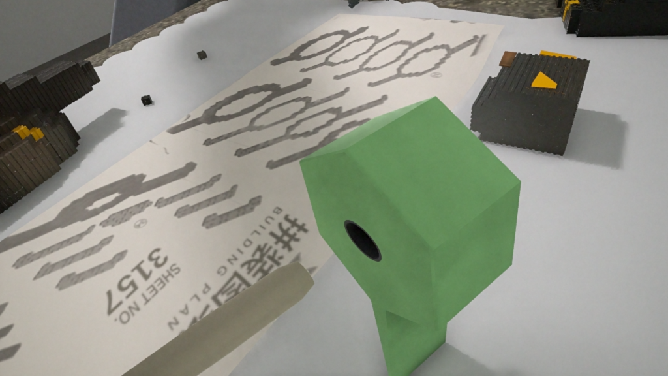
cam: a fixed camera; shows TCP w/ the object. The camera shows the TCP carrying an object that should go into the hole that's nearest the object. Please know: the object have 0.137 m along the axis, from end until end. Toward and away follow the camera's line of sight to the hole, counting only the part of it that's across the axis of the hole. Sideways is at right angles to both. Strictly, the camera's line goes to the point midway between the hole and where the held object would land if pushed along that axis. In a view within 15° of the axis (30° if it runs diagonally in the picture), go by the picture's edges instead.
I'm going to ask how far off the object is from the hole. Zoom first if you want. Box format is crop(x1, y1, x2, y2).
crop(200, 126, 450, 376)
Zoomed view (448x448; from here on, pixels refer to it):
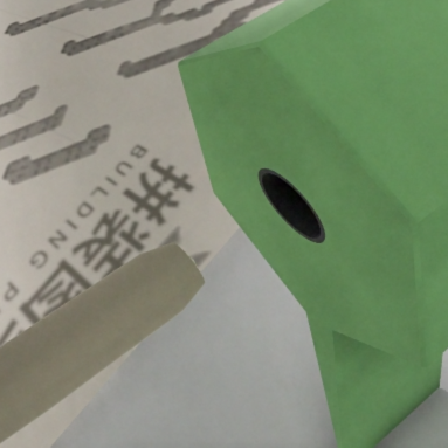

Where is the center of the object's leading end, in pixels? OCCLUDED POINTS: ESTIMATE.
x=193, y=259

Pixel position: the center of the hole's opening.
x=290, y=205

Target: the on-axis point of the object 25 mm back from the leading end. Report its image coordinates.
x=47, y=361

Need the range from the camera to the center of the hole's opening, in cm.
11.8 cm

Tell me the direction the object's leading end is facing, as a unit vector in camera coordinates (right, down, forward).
[0.78, -0.50, 0.38]

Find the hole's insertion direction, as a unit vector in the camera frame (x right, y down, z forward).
[0.78, -0.49, 0.39]

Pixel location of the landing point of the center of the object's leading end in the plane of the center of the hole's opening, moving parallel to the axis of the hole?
x=272, y=203

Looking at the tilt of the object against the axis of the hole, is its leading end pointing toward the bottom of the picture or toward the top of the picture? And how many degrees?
up, 0.2°

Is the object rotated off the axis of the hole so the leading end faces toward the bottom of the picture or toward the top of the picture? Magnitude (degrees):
up, 0.2°

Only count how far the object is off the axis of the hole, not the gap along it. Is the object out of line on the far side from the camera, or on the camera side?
On the far side from the camera, 6 mm.

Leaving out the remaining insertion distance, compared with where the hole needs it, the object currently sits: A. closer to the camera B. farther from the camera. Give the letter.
B

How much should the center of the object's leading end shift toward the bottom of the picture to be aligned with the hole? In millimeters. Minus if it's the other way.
2
